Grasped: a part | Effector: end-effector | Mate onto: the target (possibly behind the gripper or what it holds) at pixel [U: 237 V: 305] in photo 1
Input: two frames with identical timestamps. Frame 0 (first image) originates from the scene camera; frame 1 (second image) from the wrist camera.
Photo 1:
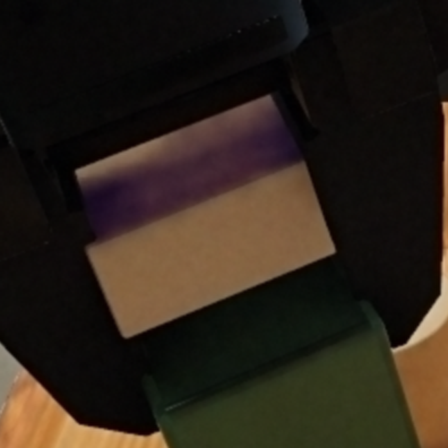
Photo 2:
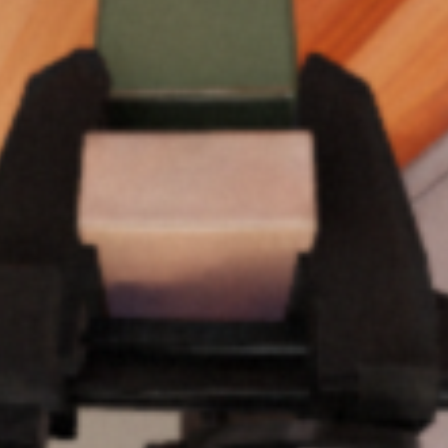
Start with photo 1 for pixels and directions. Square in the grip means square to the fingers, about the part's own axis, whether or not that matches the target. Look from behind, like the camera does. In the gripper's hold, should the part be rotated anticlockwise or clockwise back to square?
It should be rotated clockwise by 2 degrees.
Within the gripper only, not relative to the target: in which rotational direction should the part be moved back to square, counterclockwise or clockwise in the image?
Clockwise
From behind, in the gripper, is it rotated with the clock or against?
against
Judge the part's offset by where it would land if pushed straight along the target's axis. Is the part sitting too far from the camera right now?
Yes
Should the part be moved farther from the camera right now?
No
